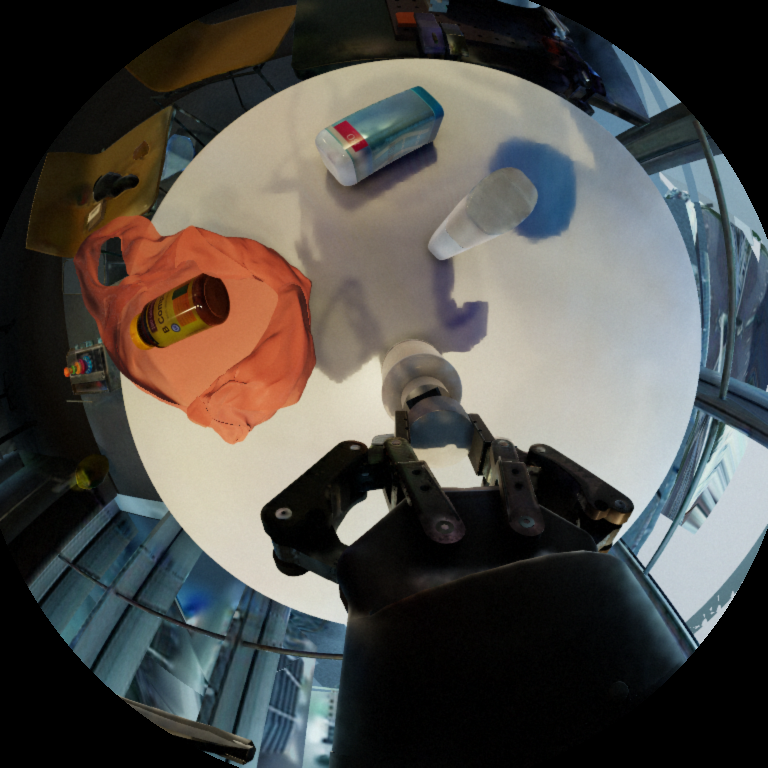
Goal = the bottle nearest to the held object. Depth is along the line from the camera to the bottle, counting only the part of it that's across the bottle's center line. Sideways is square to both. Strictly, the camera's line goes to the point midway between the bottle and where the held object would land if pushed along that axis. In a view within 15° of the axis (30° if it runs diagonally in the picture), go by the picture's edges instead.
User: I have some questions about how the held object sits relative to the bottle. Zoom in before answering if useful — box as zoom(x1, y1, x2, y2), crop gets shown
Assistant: zoom(340, 380, 480, 520)
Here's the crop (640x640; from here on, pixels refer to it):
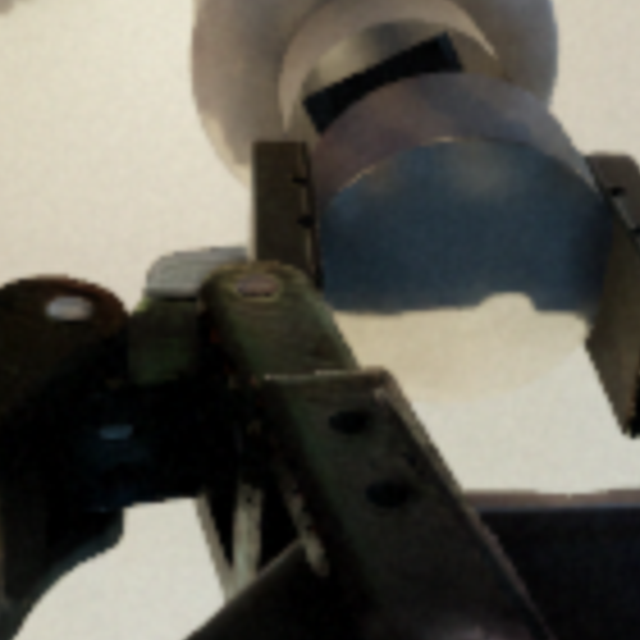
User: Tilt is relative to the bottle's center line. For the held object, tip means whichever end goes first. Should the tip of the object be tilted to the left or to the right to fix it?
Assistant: The tip should be tilted to the left.
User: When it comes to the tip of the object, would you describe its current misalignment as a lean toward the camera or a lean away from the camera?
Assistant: Toward
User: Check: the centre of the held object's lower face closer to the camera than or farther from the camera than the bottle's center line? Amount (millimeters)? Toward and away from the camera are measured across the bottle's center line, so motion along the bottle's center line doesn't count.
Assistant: 10.2 mm farther
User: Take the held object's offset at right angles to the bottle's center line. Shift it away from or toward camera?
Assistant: Toward
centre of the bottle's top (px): (404, 131)
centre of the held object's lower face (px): (441, 201)
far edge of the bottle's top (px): (443, 226)
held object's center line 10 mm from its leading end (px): (451, 241)
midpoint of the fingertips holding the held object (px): (437, 212)
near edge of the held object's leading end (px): (392, 82)
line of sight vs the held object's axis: 32°
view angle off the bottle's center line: 25°
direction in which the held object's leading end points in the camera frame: [0.04, -0.38, 0.92]
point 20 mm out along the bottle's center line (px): (431, 196)
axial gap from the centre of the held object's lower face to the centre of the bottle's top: 3.2 mm
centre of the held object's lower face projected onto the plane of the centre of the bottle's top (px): (437, 191)
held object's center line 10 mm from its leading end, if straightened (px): (455, 236)
